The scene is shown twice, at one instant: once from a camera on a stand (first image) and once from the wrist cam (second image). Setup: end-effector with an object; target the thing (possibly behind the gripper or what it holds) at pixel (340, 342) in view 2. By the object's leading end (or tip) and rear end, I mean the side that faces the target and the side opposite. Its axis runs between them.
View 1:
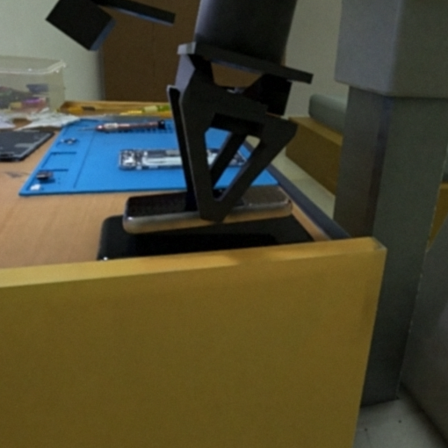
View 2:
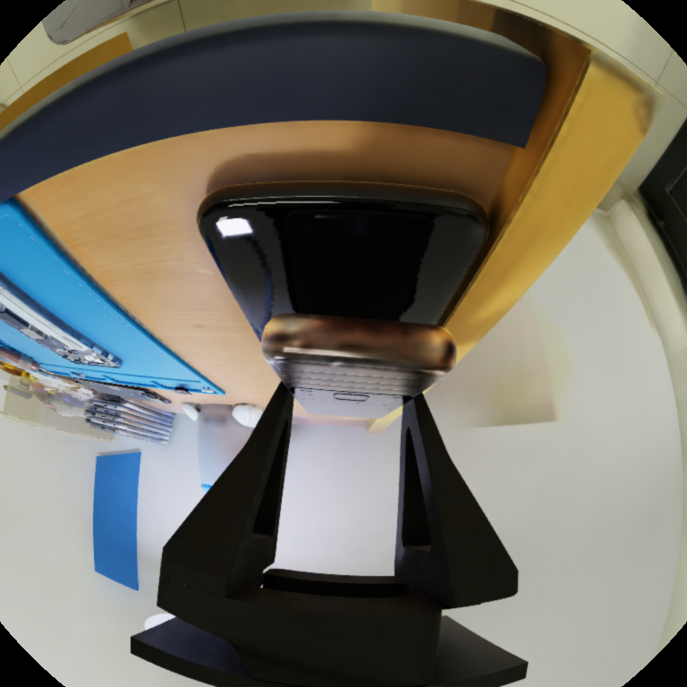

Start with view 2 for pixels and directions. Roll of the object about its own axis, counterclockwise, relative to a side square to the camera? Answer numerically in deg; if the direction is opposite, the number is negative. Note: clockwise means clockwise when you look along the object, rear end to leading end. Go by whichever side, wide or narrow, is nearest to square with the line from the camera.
-2
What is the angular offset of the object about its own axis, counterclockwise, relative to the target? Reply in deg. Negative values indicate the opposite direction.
-1
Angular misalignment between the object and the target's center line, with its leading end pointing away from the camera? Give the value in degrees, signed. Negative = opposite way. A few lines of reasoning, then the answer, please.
If it were straight, the object would be seen about 73° from end-on
It's seen about 76° from end-on
Its rear end leans 76 - 73 = 3° farther from the camera, so its leading end points closer to the camera
=> -3
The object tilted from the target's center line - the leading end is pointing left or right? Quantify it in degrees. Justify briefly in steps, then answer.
Leading end at x=351, y=373
10 mm back along its center line: x=349, y=399
If it were straight, that would be at x=350, y=399
The difference has a component of 1.1 px left
At about 2.7 px/mm, that's 1.1 / 2.7 = 0.4 mm
Its rear end leans asin(0.4 / 10) = 2° that way, so its leading end points right
=> 2° right
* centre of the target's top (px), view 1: x=207, y=228
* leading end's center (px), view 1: x=209, y=213
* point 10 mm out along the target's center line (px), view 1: x=208, y=215
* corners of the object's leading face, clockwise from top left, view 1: x=128, y=210, x=275, y=196, x=293, y=216, x=125, y=236
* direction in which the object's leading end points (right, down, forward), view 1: [0.00, 0.96, 0.29]
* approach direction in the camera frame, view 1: [-0.07, 0.95, 0.31]
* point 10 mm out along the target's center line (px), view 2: x=339, y=366
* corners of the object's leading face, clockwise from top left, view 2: x=265, y=306, x=459, y=322, x=384, y=399, x=307, y=393
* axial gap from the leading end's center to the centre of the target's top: 12.9 mm
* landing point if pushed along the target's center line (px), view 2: x=351, y=342
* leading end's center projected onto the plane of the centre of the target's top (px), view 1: x=209, y=230
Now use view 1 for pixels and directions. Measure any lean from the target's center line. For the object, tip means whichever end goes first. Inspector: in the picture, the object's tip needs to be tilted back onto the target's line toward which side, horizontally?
Left
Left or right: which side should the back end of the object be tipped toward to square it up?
Right
